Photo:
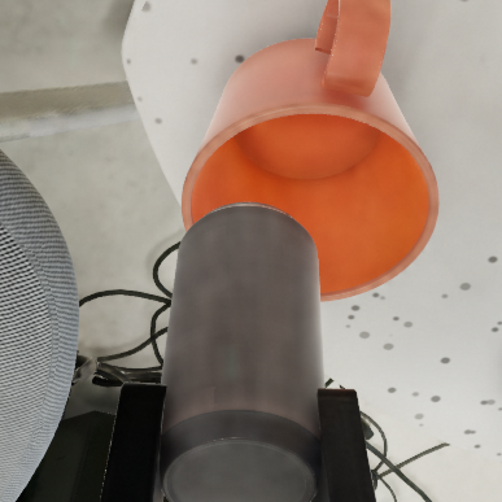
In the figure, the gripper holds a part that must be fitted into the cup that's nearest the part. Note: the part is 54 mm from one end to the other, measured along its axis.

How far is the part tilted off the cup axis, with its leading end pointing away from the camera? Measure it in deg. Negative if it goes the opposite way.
0

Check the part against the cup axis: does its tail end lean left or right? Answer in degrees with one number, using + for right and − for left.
0

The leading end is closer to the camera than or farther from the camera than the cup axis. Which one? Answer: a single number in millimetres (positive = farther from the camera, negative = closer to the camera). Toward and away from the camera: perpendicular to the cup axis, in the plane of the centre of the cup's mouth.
-9

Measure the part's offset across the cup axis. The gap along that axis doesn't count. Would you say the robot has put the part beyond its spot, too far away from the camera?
No

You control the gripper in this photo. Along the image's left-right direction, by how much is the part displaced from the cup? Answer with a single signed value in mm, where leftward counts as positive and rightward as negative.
+13 mm

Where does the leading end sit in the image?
x=248, y=246

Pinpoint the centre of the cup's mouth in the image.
x=310, y=213

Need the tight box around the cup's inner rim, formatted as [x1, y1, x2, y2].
[190, 115, 428, 297]

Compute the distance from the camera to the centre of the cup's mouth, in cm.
20.4 cm

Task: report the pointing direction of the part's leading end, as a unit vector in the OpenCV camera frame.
[0.00, -0.58, 0.81]

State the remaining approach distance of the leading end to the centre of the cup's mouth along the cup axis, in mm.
21 mm

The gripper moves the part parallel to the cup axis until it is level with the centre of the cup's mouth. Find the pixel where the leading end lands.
x=251, y=182

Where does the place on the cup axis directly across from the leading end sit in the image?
x=312, y=278

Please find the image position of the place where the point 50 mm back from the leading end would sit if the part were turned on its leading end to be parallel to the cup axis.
x=238, y=464
